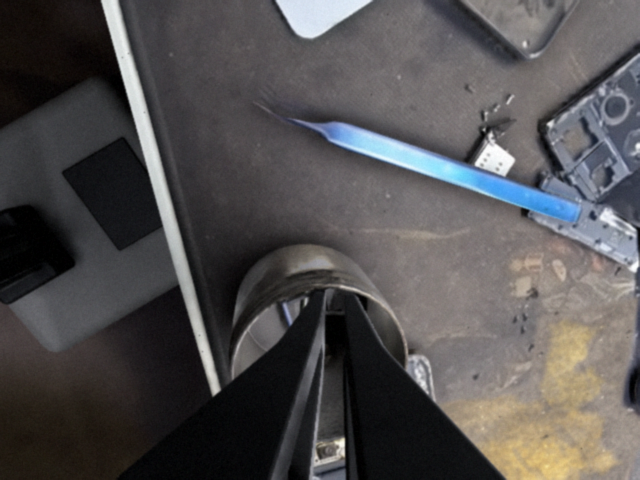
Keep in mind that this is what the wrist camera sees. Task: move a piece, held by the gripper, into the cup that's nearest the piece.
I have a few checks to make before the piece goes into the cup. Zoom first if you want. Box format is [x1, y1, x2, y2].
[170, 110, 540, 480]
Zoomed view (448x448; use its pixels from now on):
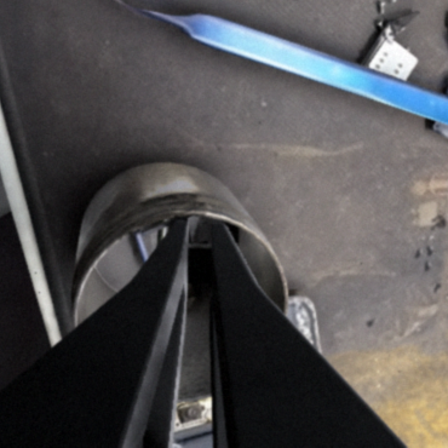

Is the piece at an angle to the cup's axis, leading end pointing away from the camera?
yes

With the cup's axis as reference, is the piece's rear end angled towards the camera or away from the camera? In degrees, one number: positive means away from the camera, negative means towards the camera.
-15

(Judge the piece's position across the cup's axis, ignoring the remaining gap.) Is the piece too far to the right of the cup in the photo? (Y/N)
Y

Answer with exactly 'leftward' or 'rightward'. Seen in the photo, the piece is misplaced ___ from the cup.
rightward

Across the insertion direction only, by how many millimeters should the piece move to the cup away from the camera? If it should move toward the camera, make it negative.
+13.4 mm

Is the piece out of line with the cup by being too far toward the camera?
Yes

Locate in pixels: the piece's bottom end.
[199, 260]

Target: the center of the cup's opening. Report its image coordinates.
[183, 312]

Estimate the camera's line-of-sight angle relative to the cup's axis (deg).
31

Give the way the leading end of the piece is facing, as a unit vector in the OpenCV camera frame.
[0.02, 0.02, 1.00]

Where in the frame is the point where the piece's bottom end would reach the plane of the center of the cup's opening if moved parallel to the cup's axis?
[198, 258]

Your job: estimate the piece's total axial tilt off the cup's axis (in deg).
16
